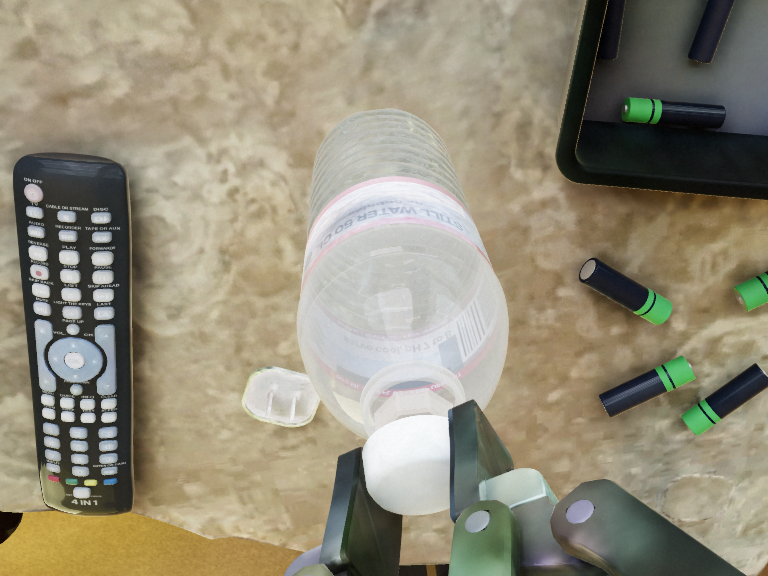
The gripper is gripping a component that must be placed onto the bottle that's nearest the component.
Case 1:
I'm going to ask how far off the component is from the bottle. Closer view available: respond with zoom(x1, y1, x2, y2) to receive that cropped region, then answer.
zoom(280, 350, 480, 550)
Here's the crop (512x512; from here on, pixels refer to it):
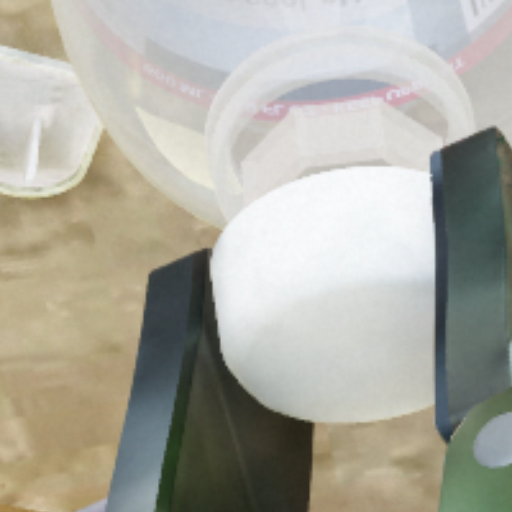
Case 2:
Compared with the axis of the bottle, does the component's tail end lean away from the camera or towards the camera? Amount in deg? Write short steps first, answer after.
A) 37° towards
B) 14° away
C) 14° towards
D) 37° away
Leading end at (352, 253)
10 mm back along its center line: (367, 344)
If it were straight, that would be at (361, 327)
The difference has a component of 20.5 px away from the camera
At about 8.29 px/mm, that's 20.5 / 8.29 = 2.5 mm
Its tail end leans asin(2.5 / 10) = 14° that way, so its leading end points towards the camera
So: B
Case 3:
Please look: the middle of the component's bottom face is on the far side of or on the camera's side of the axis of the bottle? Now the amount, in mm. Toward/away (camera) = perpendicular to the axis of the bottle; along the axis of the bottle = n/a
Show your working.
Leading end at (352, 253), bottle at (351, 232)
Gap along the axis ≈ 5.4 mm
Pushed straight on, it lands at (347, 215)
Its miss has a component of 17.6 px towards the camera
Scale that way ≈ 8.01 px/mm
Offset = 17.6 / 8.01 = 2.2 mm
So: Camera's side, 2.2 mm
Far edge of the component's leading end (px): (361, 331)
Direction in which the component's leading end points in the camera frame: [-0.11, -0.68, 0.72]
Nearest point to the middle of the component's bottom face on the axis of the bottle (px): (356, 270)
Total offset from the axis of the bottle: 2.2 mm
